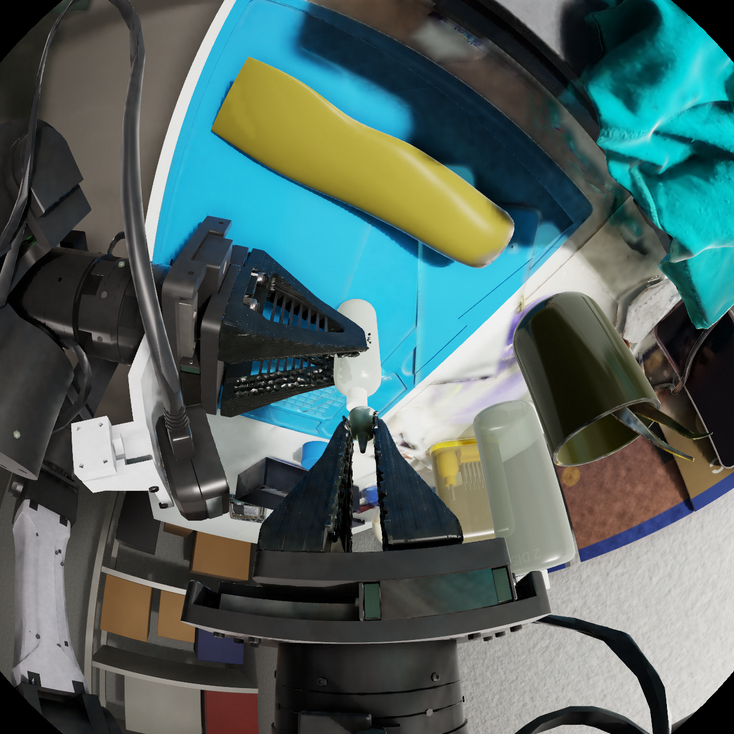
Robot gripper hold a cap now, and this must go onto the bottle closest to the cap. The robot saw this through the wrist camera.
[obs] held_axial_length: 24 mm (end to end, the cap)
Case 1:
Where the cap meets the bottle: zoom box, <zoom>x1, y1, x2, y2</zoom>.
<zoom>310, 380, 410, 480</zoom>
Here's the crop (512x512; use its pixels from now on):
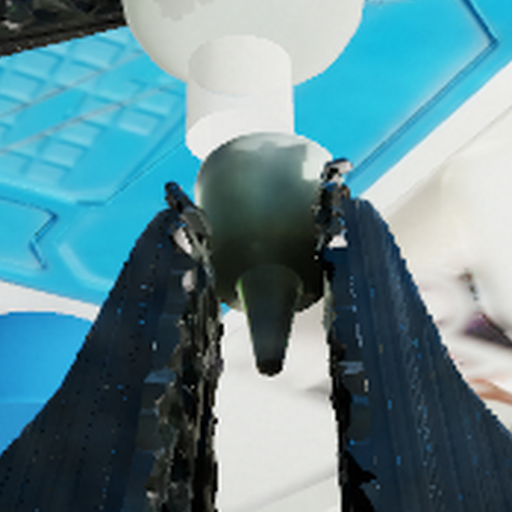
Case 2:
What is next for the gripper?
Swing the cap's rear end 14° away from the viewer, pivoting on its leading end. Shift the cap 2.8 mm to the left and 0.6 mm toward the viewer. Then slide it straight on.
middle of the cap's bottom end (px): [269, 186]
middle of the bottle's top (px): [240, 139]
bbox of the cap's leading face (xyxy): [195, 130, 343, 239]
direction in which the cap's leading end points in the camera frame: [-0.02, -0.56, 0.83]
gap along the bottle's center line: 5.3 mm
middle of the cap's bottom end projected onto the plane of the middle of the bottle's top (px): [267, 142]
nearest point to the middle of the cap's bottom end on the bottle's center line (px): [240, 184]
